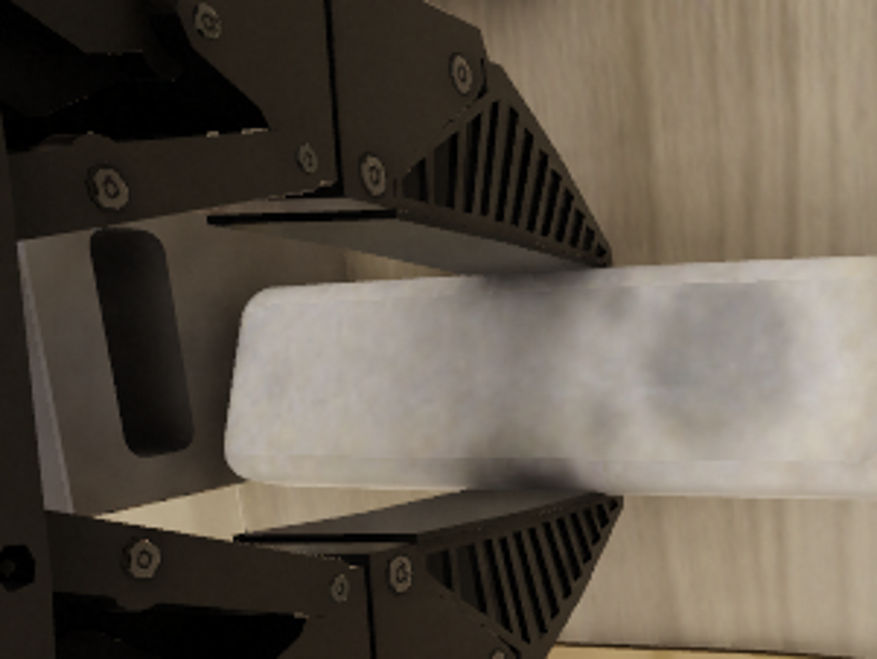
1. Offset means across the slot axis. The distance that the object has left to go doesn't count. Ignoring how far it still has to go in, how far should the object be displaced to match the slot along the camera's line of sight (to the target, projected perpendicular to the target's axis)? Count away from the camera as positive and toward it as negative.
-20.0 mm
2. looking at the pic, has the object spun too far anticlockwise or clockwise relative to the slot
clockwise
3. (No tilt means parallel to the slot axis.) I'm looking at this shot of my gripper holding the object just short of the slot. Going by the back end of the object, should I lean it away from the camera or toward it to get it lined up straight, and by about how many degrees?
Away from the camera, 12°
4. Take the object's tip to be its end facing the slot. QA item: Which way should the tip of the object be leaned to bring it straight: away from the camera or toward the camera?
The tip should be leaned 12° toward the camera.
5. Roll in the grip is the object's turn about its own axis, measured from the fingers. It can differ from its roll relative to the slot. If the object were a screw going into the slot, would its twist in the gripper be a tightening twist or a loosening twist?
It would be a tightening twist of 14 degrees.
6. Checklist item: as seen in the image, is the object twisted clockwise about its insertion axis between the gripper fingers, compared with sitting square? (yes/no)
Yes
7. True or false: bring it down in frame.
False
